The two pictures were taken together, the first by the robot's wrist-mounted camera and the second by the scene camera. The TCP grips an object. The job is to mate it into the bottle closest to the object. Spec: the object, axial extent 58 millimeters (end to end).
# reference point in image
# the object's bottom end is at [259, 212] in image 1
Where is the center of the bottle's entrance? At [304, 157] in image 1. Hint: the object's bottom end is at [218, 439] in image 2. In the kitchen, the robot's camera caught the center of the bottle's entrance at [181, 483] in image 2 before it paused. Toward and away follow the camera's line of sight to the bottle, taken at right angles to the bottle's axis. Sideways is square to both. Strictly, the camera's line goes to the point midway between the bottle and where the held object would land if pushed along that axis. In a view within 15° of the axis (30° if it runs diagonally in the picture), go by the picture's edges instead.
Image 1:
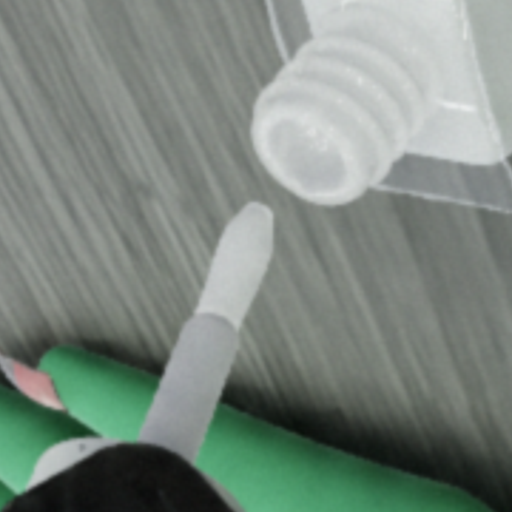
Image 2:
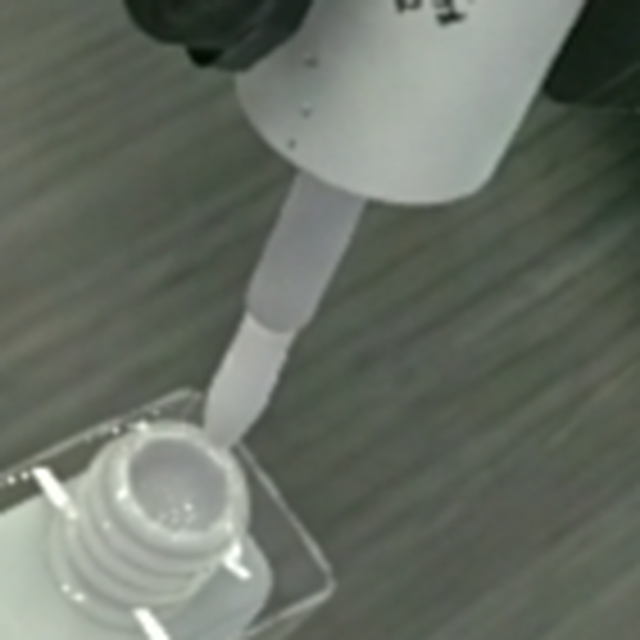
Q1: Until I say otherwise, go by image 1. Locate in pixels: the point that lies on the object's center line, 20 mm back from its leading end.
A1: [177, 421]
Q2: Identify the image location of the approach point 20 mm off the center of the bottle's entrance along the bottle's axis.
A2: [162, 328]
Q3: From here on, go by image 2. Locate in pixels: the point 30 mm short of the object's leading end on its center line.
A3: [385, 71]
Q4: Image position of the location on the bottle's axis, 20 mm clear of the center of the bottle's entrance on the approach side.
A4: [297, 336]
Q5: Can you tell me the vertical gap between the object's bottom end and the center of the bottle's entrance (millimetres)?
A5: 6.5 mm
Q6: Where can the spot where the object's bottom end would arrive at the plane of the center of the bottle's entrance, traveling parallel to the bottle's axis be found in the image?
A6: [183, 483]
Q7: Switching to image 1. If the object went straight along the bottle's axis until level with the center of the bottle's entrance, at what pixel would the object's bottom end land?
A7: [304, 159]
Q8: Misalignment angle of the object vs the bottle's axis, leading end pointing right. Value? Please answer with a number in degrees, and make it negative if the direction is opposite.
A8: -15
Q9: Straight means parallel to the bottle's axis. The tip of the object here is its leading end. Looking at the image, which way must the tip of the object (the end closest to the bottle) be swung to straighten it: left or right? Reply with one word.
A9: right
